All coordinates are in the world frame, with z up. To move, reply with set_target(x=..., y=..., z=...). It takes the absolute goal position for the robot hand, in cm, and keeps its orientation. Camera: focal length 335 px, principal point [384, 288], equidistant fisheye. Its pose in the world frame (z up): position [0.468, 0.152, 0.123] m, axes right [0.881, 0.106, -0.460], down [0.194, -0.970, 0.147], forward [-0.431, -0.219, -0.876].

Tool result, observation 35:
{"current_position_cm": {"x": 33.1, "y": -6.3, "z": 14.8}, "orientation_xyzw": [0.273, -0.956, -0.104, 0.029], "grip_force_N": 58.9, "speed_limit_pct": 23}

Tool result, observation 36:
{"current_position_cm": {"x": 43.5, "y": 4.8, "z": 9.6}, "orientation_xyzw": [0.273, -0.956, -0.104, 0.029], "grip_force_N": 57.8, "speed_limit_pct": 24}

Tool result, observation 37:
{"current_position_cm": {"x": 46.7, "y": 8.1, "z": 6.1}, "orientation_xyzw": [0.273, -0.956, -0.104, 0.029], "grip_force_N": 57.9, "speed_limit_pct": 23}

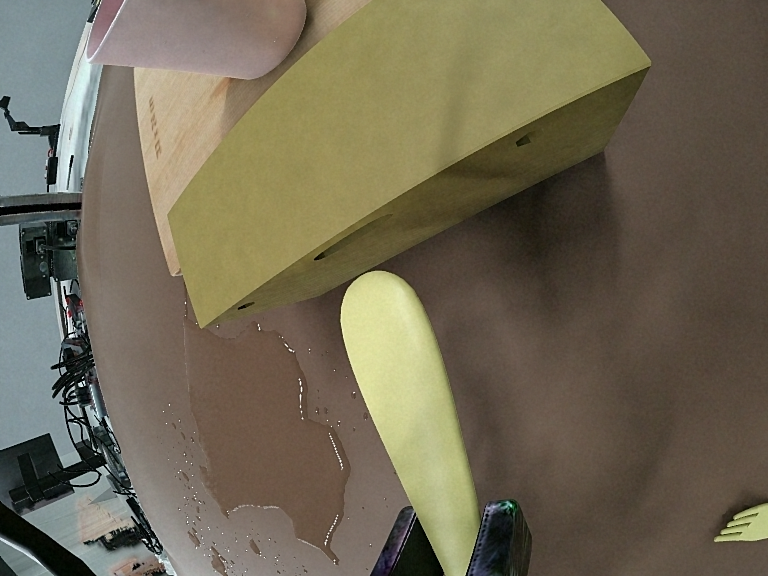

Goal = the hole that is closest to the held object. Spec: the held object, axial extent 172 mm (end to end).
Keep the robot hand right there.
set_target(x=46.7, y=8.1, z=6.1)
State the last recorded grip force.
57.9 N
